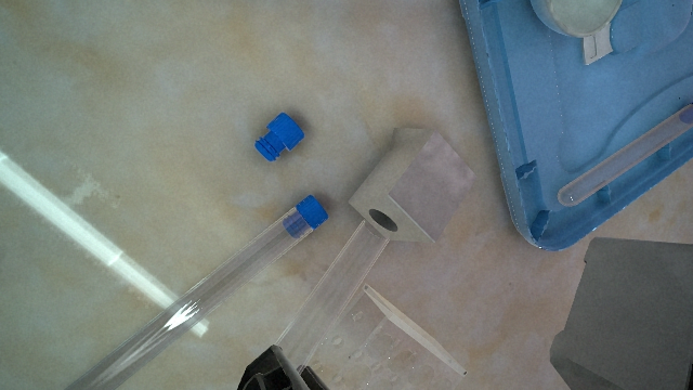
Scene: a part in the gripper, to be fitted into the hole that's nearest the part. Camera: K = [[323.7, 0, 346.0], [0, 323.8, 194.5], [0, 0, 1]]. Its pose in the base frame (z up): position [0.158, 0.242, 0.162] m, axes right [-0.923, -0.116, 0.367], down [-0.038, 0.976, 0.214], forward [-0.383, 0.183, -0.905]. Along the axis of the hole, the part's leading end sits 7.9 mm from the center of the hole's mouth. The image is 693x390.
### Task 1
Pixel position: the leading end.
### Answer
(376, 230)

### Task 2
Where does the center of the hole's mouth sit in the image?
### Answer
(383, 220)

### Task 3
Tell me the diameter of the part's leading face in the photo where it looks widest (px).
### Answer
33 px

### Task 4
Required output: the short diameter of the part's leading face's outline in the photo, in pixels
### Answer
12 px

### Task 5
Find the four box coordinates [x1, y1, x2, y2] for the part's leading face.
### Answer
[362, 219, 390, 240]

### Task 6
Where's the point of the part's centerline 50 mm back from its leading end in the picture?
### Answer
(310, 325)

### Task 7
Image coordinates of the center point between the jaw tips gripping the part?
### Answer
(279, 368)

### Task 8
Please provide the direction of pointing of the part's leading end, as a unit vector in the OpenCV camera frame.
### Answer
[0.57, -0.73, 0.39]

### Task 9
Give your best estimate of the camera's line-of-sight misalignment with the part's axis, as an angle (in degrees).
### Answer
69 degrees

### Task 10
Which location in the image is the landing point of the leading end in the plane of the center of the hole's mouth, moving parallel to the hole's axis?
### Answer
(385, 217)

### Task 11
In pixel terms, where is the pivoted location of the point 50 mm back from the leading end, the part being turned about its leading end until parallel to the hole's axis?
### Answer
(308, 323)

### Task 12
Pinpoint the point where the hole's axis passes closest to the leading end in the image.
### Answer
(373, 232)

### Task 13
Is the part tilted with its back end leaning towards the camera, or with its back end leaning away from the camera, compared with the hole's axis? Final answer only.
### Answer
towards

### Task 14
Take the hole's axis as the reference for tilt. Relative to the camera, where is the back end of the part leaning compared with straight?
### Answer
Toward the camera

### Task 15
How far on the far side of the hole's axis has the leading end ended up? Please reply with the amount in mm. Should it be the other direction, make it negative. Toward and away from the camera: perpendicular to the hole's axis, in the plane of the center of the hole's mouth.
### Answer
-5.8

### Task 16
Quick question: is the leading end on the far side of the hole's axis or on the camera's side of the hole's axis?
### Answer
camera's side

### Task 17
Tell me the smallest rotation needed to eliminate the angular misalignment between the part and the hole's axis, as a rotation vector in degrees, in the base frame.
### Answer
[-2, 2, 1]

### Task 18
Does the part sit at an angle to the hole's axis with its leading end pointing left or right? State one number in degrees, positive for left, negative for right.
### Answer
+1

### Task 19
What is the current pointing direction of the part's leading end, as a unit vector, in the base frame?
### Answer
[-0.64, -0.71, -0.30]
